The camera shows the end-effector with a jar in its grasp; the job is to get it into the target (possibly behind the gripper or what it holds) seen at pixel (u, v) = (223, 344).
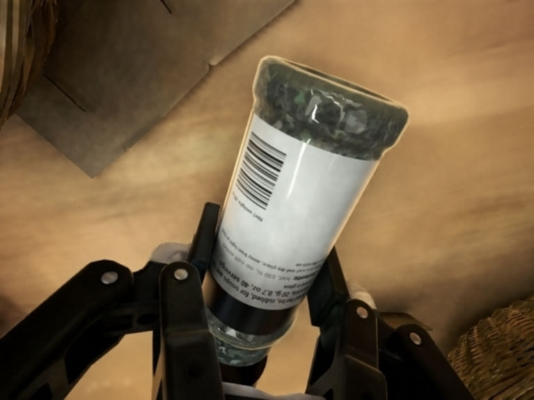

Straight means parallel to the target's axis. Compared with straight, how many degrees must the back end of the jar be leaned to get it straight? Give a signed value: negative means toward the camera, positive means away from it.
+2°
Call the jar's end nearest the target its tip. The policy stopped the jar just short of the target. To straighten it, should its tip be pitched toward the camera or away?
Its tip should be pitched toward the camera.
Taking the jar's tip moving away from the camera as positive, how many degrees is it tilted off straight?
2°
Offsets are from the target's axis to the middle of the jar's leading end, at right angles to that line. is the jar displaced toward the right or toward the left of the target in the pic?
toward the right
